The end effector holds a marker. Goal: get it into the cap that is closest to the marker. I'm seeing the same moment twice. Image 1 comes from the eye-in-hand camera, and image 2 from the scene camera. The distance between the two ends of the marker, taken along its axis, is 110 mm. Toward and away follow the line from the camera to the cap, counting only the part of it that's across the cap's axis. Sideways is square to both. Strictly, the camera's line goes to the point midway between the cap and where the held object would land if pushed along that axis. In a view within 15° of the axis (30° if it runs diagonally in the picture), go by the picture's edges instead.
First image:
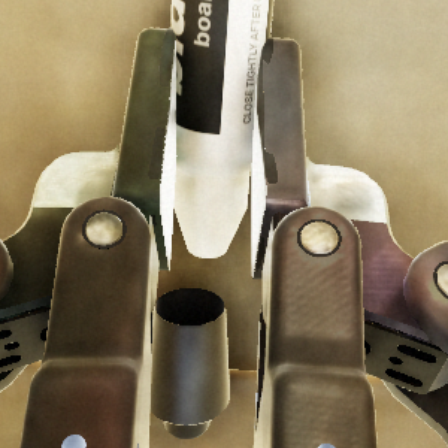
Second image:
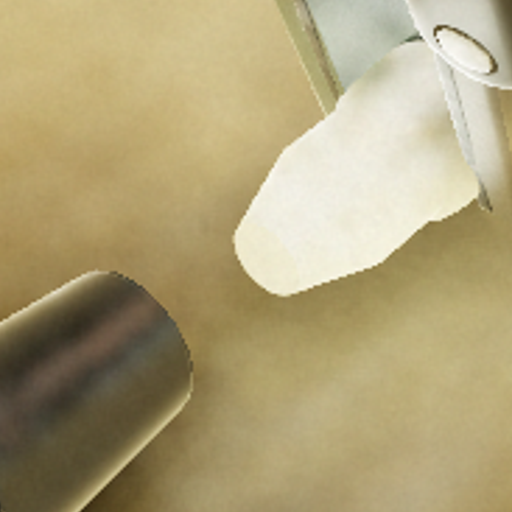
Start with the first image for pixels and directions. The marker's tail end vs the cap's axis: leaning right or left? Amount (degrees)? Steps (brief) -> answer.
Leading end at [207, 247]
30 mm back along its center line: [216, 108]
If it were straight, that would be at [212, 103]
The difference has a component of 3.8 px right
At about 5.42 px/mm, that's 3.8 / 5.42 = 0.7 mm
Its tail end leans asin(0.7 / 30) = 1° that way, so its leading end points left
So: 1 deg right
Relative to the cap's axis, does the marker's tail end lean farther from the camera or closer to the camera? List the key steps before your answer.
If it were straight, the marker would be seen about 62° from end-on
It's seen about 58° from end-on
Its tail end leans 62 - 58 = 4° closer to the camera, so its leading end points farther from the camera
So: Closer
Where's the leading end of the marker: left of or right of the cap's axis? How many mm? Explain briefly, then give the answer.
Leading end at [207, 247], cap at [190, 307]
Gap along the axis ≈ 15.3 mm
Pushed straight in, it lands at [205, 313]
Its miss has a component of 15.2 px right
Scale that way ≈ 4.83 px/mm
Offset = 15.2 / 4.83 = 3.1 mm
So: 3.1 mm right
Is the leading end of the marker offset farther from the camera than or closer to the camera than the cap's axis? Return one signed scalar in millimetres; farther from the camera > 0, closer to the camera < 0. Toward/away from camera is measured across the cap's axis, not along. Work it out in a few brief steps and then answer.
The first image: leading end at [207, 247], cap at [190, 307]
The second image: leading end at [266, 259], cap at [130, 341]
Let g be the gap along the axis, d the offset away from the first image's camera, and s the offset to the right in the first image
s ≈ 3.2 mm
In the first image it looks 11.8 mm out along the axis: 0.84 g + 0.54 d - 0.01 s = 11.8
In the second image it looks 14.9 mm out along the axis: 0.86 g - 0.44 d + 0.27 s = 14.9
Solving: g = 15.3 mm, d = -1.9 mm
So: -1.9
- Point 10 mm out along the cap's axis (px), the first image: [191, 265]
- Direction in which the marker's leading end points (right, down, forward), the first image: [-0.09, 0.91, 0.41]
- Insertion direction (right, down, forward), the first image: [-0.06, 0.94, 0.35]
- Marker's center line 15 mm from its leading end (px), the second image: [363, 179]
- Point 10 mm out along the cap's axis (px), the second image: [202, 286]
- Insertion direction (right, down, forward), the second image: [-0.68, 0.46, -0.57]
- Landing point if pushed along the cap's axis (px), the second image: [157, 344]
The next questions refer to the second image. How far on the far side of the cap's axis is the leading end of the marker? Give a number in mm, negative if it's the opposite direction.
-3.4
